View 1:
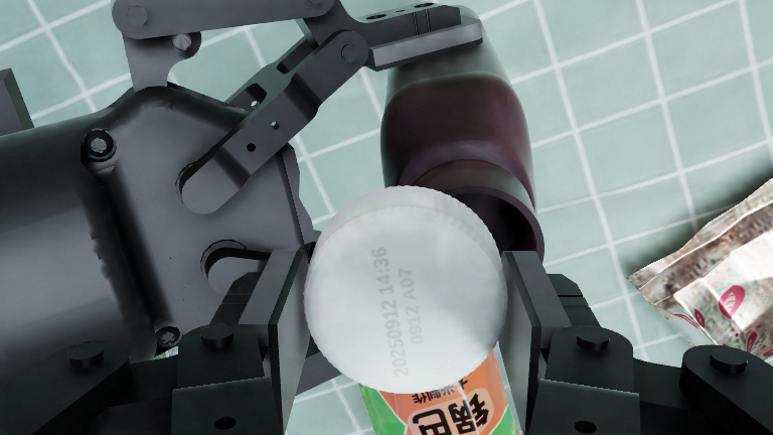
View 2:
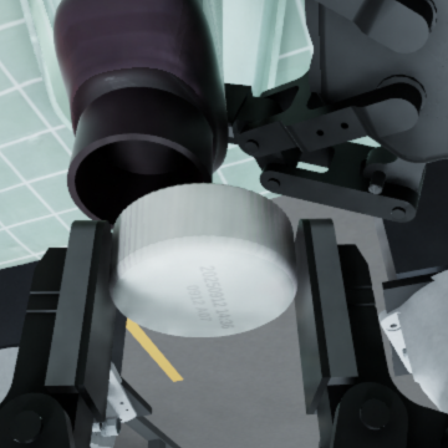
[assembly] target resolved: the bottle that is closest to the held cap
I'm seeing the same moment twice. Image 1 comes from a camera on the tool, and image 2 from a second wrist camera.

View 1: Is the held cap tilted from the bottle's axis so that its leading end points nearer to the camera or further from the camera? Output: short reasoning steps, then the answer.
If it were straight, the held cap would be seen about 30° from end-on
It's seen about 24° from end-on
Its back end leans 30 - 24 = 6° nearer to the camera, so its leading end points further from the camera
Final answer: further
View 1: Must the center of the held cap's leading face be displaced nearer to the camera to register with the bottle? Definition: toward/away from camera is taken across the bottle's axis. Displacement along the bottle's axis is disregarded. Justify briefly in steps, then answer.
View 1: leading end at (405, 276), bottle at (470, 253)
View 2: leading end at (204, 239), bottle at (141, 190)
Let g be the gap along the axis, d the offset away from view 1's camera, and s the offset to the right in view 1
s ≈ -15.1 mm
In view 1 it looks 2.3 mm out along the axis: 0.47 g + 0.88 d + 0.08 s = 2.3
In view 2 it looks 9.6 mm out along the axis: 0.71 g - 0.67 d + 0.2 s = 9.6
Solving: g = 14.3 mm, d = -3.7 mm
Final answer: no
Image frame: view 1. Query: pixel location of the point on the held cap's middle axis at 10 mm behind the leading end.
(405, 296)
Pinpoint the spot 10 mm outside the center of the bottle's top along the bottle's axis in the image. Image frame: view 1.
(474, 274)
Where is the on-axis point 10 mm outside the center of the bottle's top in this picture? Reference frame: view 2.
(137, 220)
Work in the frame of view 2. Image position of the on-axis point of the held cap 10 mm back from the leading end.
(204, 276)
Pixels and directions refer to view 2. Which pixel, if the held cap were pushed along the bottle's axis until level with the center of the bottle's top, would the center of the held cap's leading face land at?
(204, 195)
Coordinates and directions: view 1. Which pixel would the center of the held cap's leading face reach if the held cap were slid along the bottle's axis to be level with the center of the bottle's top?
(405, 246)
